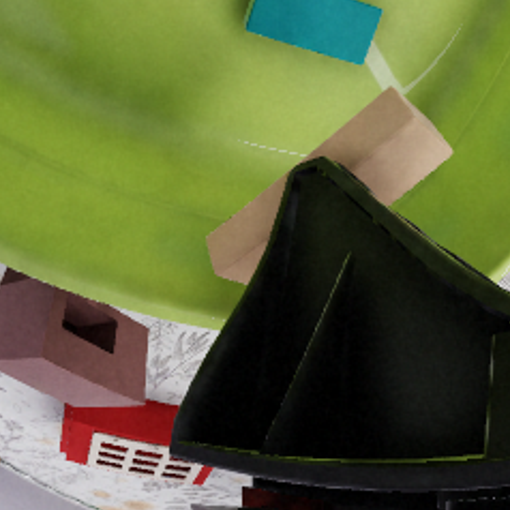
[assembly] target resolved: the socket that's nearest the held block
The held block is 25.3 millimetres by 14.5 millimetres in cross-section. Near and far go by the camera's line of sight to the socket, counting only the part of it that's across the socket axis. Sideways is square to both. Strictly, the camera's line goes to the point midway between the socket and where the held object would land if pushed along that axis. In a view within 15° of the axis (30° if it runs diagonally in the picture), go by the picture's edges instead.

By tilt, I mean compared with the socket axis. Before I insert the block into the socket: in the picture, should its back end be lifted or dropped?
Dropped
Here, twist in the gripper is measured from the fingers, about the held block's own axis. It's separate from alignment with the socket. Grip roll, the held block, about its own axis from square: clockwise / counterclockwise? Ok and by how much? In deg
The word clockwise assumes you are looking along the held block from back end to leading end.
10° counterclockwise
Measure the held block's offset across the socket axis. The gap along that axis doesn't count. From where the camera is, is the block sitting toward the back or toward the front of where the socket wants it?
front
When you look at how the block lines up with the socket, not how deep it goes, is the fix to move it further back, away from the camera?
Yes
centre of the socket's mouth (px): (91, 324)
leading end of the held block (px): (238, 266)
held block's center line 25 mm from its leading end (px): (294, 224)
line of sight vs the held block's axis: 57°
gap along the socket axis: 0.0796 m
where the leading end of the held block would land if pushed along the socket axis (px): (77, 306)
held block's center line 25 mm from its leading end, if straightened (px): (307, 243)
